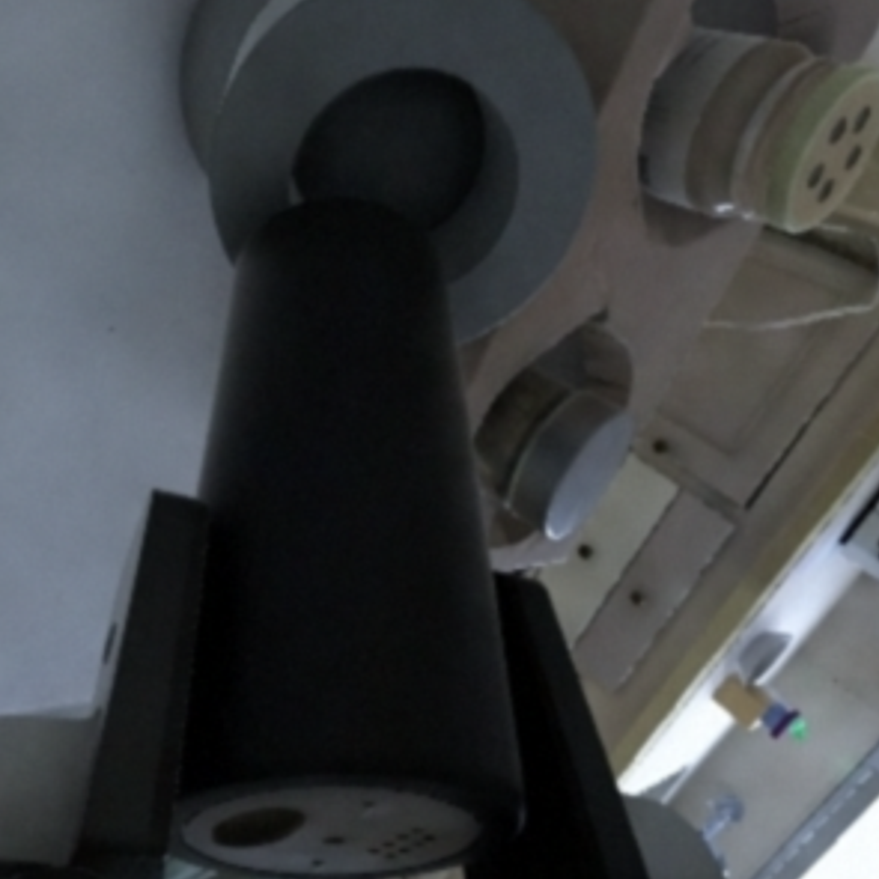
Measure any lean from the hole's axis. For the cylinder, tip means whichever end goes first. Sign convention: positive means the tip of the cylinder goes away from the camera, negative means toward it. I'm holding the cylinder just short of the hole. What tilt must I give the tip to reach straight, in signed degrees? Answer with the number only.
7

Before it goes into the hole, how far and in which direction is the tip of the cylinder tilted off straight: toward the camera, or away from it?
7° toward the camera

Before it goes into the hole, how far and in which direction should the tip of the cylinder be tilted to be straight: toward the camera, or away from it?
7° away from the camera

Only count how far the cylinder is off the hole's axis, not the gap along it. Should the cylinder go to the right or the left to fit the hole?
It should go to the right.

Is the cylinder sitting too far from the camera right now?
Yes

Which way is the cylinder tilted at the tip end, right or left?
Right

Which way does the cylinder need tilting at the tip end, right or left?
Left

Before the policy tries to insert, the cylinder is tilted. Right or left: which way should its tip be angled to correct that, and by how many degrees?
Left, 5 degrees
